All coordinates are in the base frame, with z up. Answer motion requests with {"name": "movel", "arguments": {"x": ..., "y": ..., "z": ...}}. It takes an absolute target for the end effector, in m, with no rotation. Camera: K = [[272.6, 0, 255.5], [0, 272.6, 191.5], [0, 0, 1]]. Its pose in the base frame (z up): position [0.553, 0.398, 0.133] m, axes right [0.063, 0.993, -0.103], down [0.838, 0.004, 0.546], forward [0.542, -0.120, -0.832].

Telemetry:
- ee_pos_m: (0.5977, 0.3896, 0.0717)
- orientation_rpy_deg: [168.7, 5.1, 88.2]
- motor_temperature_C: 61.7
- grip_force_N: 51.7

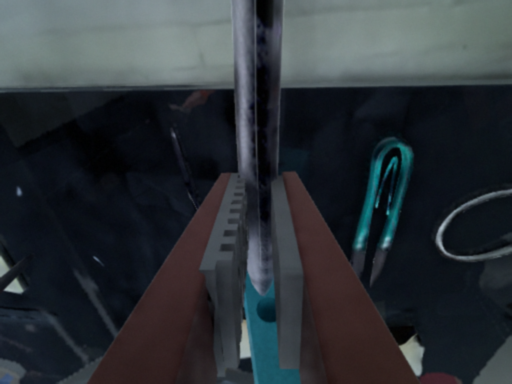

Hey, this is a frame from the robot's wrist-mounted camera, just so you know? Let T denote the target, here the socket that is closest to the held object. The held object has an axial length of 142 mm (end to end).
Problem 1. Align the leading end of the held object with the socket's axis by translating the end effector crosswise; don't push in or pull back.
{"name": "movel", "arguments": {"x": 0.5978, "y": 0.3917, "z": 0.0684}}

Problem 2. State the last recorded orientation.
[168.7, 5.1, 88.2]

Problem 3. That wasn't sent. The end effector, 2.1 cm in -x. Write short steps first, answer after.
Now at (0.5977, 0.3896, 0.0717)
Move by (-0.0210, 0.0000, 0.0000)
x: 0.5977 - 0.0210 = 0.5767
y: 0.3896 + 0.0000 = 0.3896
z: 0.0717 + 0.0000 = 0.0717
Final answer: {"name": "movel", "arguments": {"x": 0.5767, "y": 0.3896, "z": 0.0717}}
